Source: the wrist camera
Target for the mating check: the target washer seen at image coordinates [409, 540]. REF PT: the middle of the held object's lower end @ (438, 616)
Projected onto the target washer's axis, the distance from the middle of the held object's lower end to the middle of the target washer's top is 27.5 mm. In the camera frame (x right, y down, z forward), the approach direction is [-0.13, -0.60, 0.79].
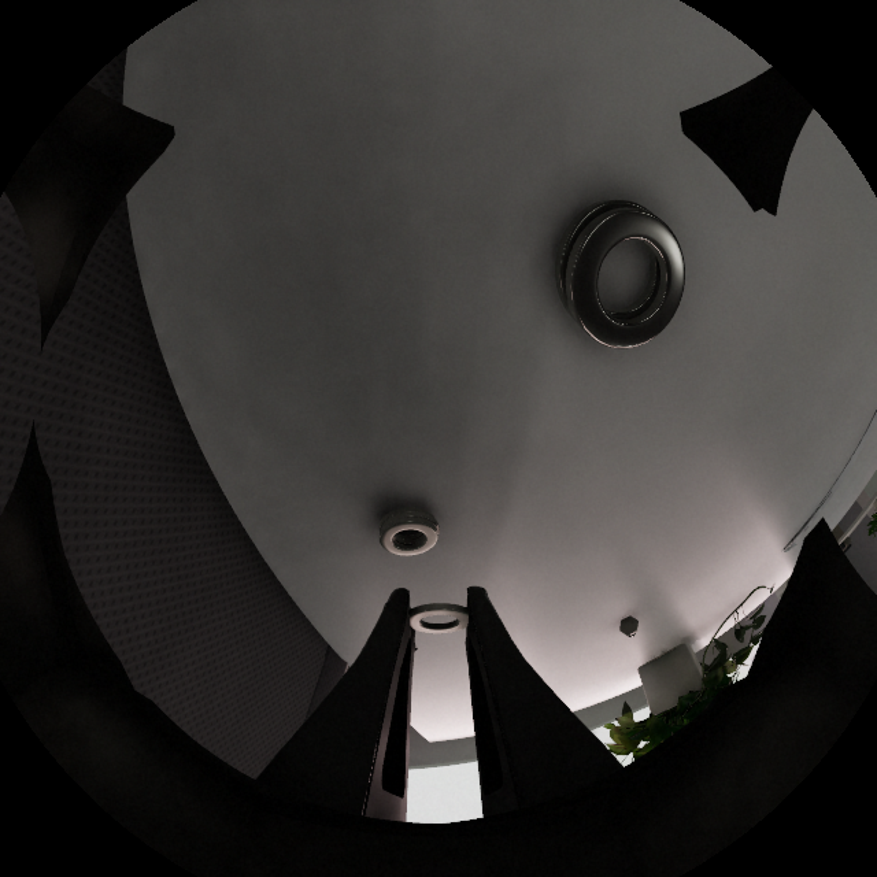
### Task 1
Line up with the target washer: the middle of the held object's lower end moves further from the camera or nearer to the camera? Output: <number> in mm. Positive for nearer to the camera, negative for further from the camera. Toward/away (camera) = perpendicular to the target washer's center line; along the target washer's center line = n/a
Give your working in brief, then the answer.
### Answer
Leading end at (438, 616), target washer at (409, 540)
Gap along the axis ≈ 27.5 mm
Pushed straight on, it lands at (428, 541)
Its miss has a component of 3.7 px further from the camera
Scale that way ≈ 1.73 px/mm
Offset = 3.7 / 1.73 = 2.1 mm
Answer: 2.1

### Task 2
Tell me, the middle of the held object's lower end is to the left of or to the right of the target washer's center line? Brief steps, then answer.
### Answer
Leading end at (438, 616), target washer at (409, 540)
Gap along the axis ≈ 27.5 mm
Pushed straight on, it lands at (428, 541)
Its miss has a component of 18.7 px to the right
Scale that way ≈ 3.02 px/mm
Offset = 18.7 / 3.02 = 6.2 mm
Answer: right

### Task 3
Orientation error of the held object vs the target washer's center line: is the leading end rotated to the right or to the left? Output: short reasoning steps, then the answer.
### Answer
Leading end at (438, 616)
10 mm back along its center line: (439, 648)
If it were straight, that would be at (443, 648)
The difference has a component of 4.0 px to the left
At about 3.67 px/mm, that's 4.0 / 3.67 = 1.1 mm
Its tail end leans asin(1.1 / 10) = 6° that way, so its leading end points to the right
Answer: right

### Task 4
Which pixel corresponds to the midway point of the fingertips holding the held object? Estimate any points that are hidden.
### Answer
(438, 600)

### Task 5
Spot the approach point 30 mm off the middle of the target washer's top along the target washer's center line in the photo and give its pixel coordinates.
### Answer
(417, 624)

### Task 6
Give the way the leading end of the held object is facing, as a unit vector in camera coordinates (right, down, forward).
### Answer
[-0.02, -0.61, 0.79]
